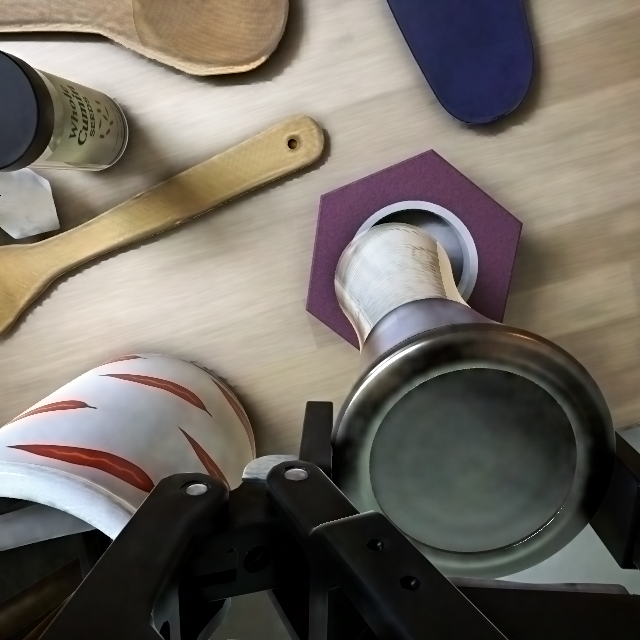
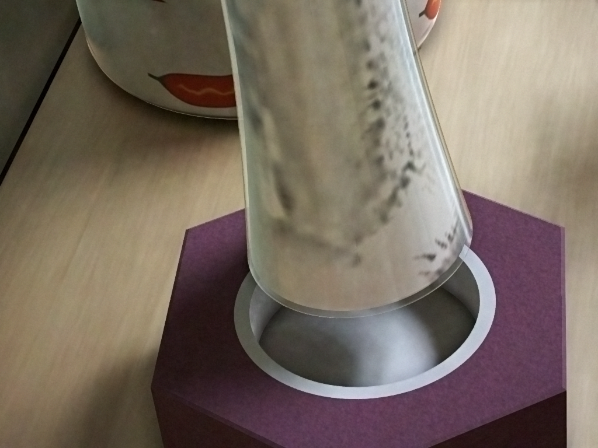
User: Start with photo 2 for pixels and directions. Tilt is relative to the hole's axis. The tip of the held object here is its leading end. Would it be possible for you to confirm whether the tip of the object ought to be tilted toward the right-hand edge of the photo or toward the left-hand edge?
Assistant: It ought to be tilted toward the left-hand edge.
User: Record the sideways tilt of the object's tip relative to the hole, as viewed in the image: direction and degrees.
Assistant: Right, 4°
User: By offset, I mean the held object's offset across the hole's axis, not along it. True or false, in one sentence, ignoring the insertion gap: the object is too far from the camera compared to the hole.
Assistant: True, it is too far from the camera.
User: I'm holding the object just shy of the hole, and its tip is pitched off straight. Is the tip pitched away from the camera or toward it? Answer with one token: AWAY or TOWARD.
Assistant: TOWARD
